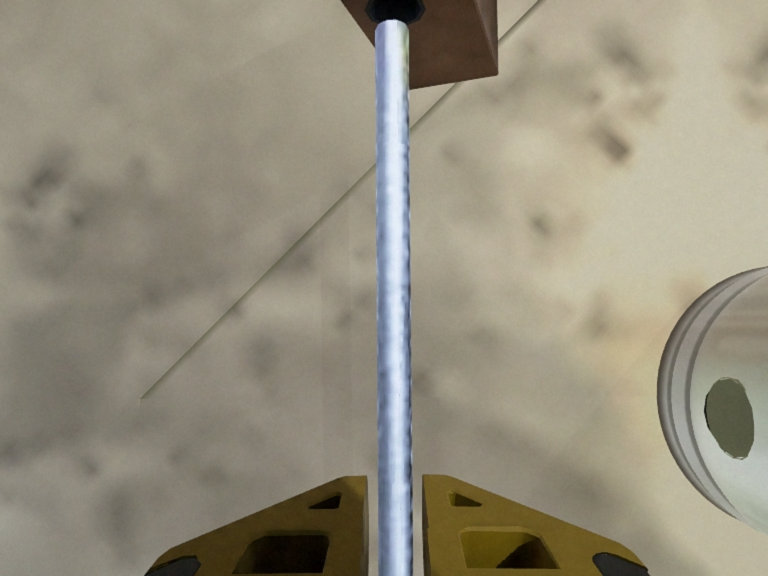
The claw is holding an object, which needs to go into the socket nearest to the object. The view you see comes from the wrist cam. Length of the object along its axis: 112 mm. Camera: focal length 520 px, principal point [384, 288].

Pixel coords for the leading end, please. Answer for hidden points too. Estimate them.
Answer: [391, 27]
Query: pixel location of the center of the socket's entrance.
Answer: [395, 9]
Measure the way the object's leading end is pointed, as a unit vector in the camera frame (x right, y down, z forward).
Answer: [-0.01, -1.00, 0.04]
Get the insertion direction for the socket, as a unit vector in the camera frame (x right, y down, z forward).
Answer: [0.00, -1.00, 0.07]
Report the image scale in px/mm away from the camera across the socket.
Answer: 3.3
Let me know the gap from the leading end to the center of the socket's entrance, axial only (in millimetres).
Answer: 2 mm
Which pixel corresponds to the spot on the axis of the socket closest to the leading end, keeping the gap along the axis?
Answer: [395, 22]
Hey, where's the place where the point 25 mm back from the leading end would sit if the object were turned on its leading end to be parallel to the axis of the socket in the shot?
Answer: [392, 159]
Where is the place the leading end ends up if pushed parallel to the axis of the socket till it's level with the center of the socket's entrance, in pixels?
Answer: [391, 15]
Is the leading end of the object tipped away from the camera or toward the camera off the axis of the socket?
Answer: Toward
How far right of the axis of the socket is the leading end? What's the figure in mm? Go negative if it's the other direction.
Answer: -1
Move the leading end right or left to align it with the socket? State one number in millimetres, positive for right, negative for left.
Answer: 1
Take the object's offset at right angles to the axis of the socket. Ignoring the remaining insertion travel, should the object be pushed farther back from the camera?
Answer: No.
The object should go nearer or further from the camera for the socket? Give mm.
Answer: Nearer, 2 mm.
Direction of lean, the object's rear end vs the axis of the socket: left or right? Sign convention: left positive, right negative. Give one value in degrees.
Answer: 0
